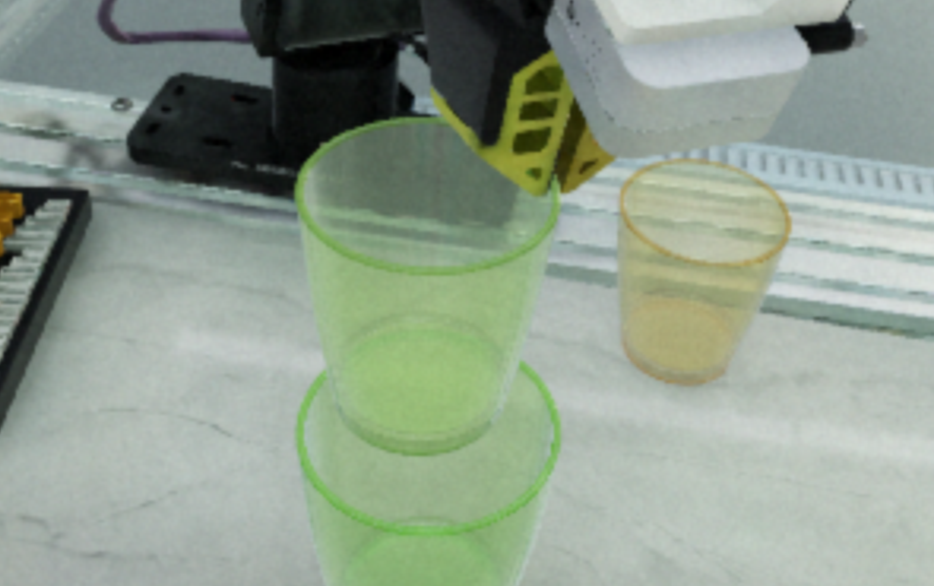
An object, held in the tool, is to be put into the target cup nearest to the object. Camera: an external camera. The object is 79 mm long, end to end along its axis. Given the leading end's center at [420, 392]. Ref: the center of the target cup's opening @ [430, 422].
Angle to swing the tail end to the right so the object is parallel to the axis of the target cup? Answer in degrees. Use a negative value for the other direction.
0
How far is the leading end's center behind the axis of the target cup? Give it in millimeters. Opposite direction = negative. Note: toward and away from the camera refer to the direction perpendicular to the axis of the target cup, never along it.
4.1
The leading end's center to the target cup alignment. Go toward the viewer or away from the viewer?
Toward
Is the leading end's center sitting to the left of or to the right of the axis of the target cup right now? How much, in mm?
3.6 mm left
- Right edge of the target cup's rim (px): [554, 425]
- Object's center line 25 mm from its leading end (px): [423, 332]
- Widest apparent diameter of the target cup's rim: 250 px
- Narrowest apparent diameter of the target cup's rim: 191 px
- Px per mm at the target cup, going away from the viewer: 2.4
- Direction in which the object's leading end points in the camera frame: [-0.09, 0.84, 0.53]
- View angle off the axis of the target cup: 42°
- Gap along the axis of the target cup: 8.7 mm
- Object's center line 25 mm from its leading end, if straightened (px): [422, 334]
